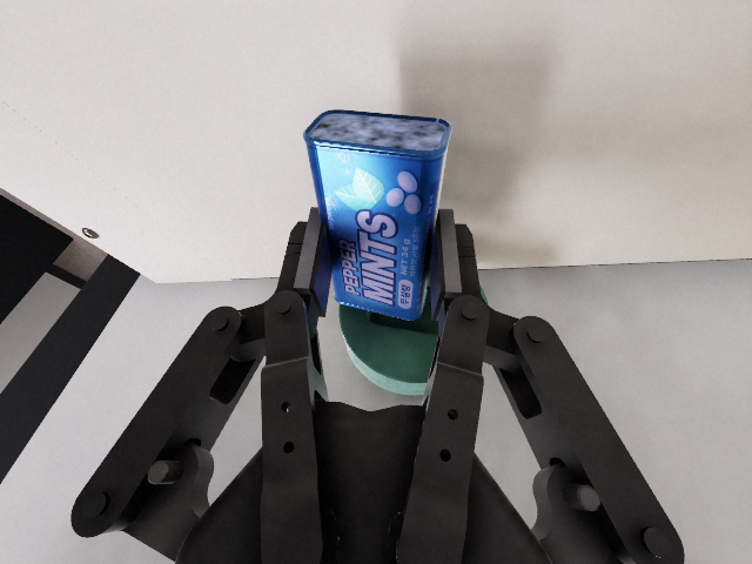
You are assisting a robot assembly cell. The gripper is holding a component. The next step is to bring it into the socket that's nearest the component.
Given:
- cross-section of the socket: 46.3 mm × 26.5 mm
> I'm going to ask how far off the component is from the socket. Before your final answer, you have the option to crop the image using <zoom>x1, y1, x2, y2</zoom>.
<zoom>240, 90, 530, 380</zoom>
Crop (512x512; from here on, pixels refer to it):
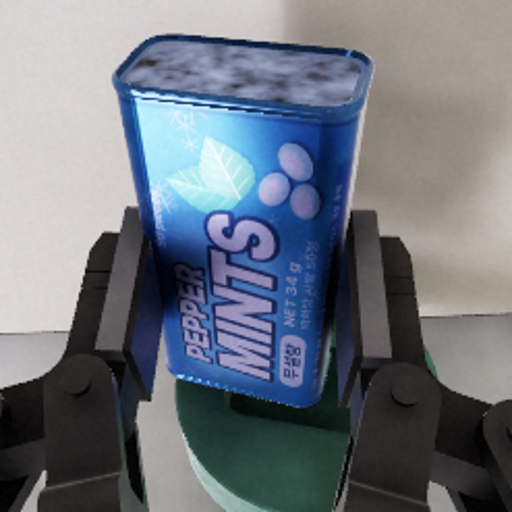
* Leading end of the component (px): [248, 360]
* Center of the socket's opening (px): [306, 382]
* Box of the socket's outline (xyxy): [218, 331, 390, 440]
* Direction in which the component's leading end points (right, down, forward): [0.01, 0.65, 0.76]
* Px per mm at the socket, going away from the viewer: 3.1
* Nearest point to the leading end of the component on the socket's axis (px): [311, 360]
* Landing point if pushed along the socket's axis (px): [248, 382]
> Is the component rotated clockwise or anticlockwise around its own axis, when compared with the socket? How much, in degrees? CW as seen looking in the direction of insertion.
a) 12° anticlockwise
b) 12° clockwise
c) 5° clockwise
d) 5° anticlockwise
c
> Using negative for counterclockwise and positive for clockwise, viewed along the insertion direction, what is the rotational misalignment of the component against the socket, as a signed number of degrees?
+5°
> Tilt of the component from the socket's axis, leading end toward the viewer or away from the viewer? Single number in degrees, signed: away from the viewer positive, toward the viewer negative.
-10
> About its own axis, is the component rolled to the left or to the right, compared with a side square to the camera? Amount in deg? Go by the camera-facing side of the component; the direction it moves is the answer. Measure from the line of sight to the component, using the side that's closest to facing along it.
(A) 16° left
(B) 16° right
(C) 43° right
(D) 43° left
A
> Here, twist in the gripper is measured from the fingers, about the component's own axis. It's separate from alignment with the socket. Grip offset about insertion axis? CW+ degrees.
+13°
